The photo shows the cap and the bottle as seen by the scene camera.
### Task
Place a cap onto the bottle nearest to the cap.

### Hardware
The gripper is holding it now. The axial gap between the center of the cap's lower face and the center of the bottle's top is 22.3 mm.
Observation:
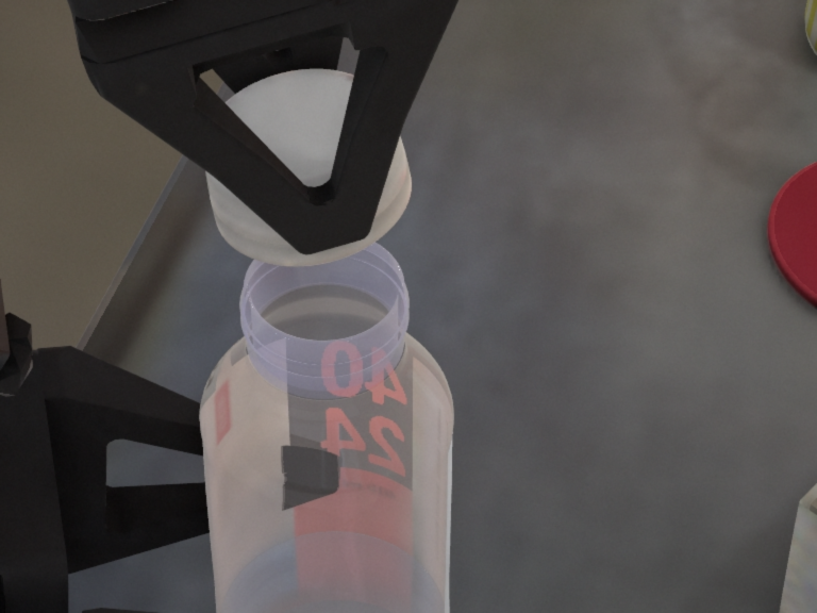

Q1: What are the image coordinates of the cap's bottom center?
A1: (313, 200)

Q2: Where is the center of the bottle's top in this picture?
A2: (324, 284)

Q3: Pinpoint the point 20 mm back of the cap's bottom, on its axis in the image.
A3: (296, 127)

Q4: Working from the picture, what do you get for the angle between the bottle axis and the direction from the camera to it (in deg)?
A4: 44 degrees

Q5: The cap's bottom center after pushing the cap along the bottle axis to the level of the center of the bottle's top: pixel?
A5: (315, 275)

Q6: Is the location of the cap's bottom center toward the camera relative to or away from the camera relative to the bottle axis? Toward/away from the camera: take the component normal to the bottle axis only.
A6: away

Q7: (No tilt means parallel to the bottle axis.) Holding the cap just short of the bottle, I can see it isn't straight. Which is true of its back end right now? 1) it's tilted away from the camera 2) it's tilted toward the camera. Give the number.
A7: 1

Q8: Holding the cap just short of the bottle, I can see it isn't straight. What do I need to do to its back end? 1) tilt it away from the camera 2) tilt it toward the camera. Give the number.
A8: 2

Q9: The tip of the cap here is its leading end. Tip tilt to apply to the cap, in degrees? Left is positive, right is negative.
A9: +9°
